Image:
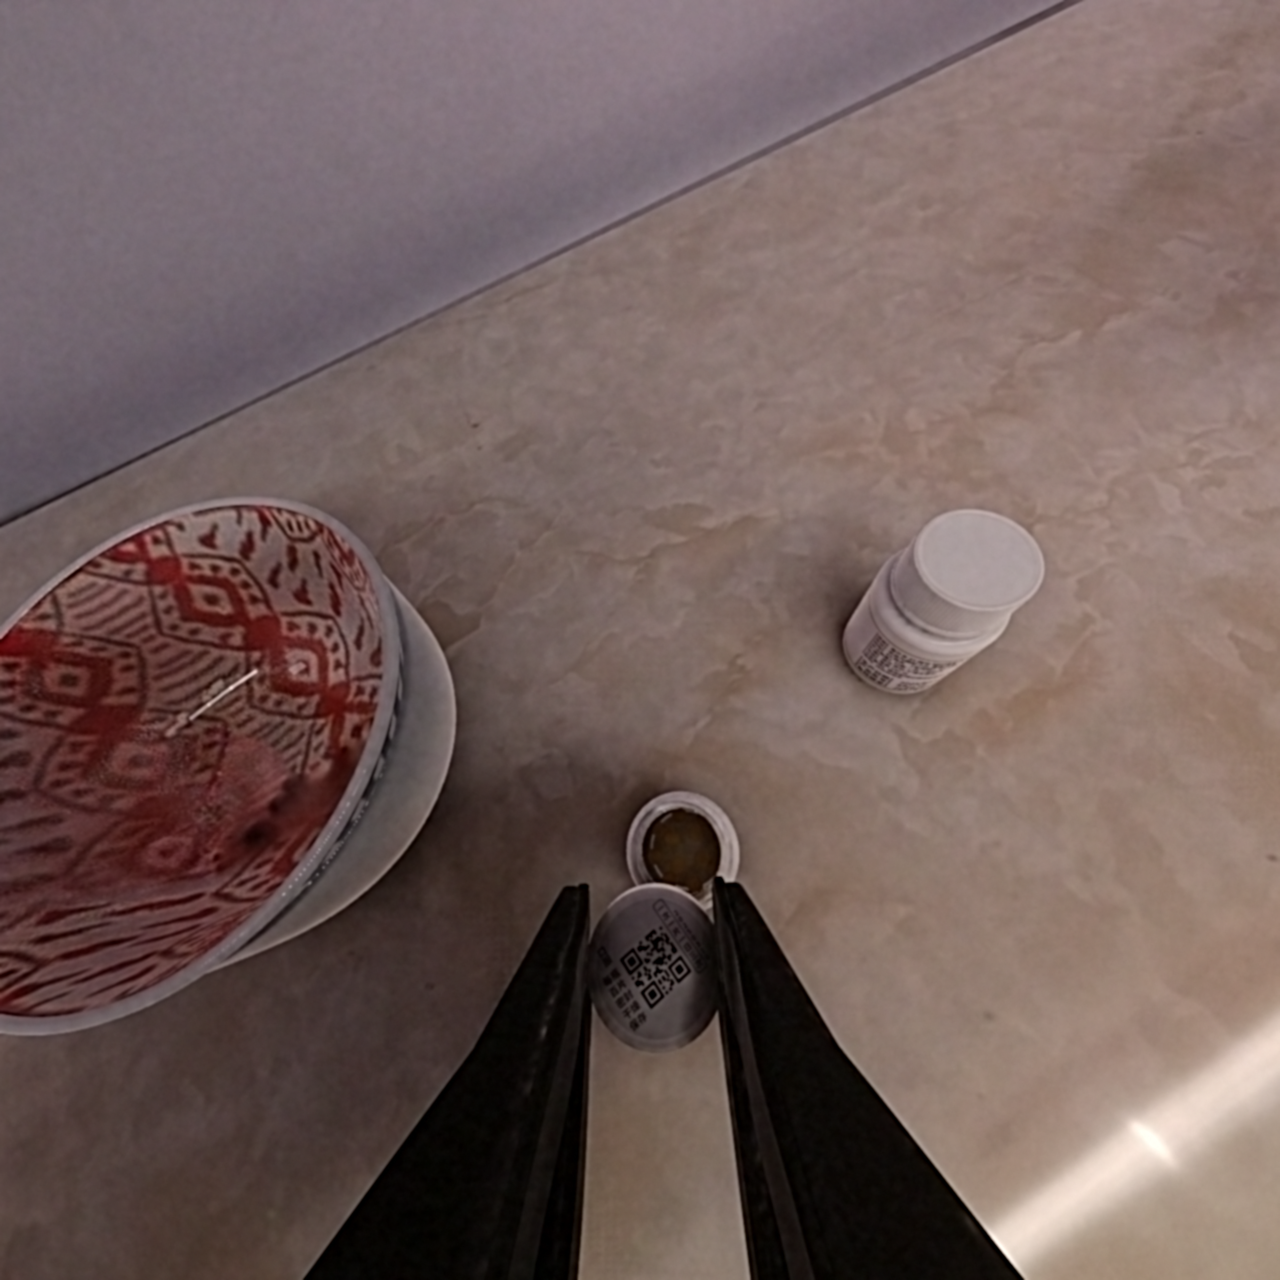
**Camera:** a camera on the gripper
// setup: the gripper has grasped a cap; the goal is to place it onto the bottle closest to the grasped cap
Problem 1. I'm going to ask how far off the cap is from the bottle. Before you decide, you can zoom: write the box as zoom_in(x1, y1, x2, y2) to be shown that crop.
zoom_in(370, 640, 910, 1180)
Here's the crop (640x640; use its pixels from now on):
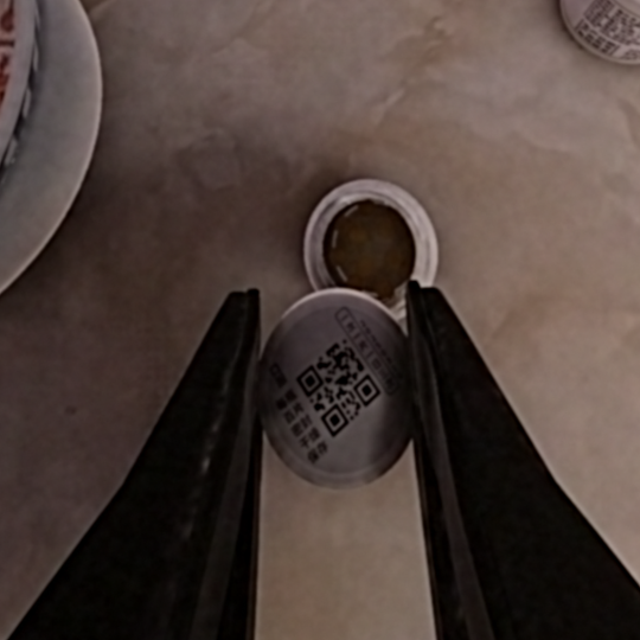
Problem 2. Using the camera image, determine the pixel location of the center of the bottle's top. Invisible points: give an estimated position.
(365, 250)
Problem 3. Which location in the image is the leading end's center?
(339, 374)
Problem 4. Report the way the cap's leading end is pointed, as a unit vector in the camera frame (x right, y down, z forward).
[0.04, 0.44, 0.90]
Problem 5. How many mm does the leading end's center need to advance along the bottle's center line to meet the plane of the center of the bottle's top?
Unclear when looking along the axis: probably 4 to 17 mm. A side view would help.
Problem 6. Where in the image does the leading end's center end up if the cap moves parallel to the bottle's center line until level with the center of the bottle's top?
(343, 366)
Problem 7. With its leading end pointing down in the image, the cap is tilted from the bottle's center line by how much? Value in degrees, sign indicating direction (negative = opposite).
4
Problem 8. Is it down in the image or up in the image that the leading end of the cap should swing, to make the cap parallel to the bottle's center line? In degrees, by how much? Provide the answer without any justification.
up, 4 degrees
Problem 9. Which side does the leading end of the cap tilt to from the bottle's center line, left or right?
left
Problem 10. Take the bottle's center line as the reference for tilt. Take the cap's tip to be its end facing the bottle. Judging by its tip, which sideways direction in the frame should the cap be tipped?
Right
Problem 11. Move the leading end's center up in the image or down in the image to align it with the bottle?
up
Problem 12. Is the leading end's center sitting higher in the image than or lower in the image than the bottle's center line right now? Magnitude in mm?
lower, 19.2 mm
